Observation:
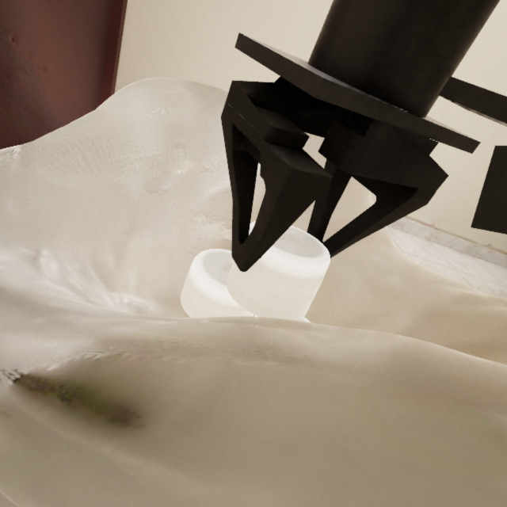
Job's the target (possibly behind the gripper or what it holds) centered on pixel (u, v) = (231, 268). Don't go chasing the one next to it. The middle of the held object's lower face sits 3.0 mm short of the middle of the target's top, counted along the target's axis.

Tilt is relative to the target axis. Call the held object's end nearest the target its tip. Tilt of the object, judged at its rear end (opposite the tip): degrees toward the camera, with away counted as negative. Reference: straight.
-3°
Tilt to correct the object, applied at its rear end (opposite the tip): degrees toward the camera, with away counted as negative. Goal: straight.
3°
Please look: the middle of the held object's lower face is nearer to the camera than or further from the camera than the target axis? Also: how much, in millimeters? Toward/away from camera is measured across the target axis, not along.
Nearer, 14.0 mm
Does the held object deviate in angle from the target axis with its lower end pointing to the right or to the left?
Right
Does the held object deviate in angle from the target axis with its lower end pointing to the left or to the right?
Right
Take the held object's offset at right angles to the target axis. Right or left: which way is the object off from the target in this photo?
It's off to the right.
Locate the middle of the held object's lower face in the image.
[267, 293]
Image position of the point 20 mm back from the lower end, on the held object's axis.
[278, 266]
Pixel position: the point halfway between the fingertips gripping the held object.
[276, 262]
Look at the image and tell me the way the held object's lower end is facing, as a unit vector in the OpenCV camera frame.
[-0.31, 0.85, 0.43]
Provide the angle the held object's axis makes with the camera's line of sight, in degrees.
59°
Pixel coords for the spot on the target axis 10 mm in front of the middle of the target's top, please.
[236, 256]
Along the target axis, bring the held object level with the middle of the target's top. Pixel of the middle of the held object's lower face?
[265, 297]
